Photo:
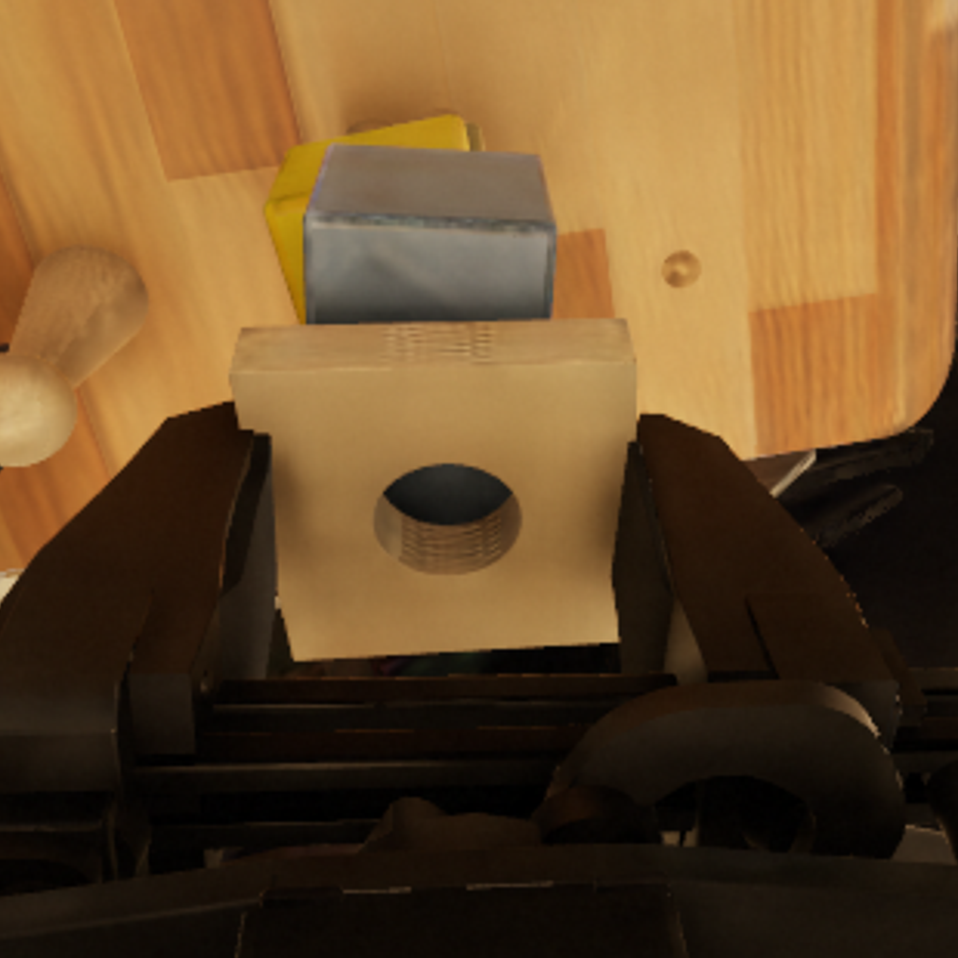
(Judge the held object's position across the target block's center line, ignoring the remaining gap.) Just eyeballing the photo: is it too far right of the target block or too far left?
It's too far right.
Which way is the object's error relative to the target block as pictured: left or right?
Right
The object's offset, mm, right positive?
3 mm
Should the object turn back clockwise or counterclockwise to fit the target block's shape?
clockwise
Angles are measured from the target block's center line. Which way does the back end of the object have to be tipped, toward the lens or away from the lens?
Toward the lens
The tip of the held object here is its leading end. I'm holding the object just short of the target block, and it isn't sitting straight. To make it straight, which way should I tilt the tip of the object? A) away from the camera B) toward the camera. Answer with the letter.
A
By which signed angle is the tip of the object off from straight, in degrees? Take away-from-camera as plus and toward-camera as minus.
-7°
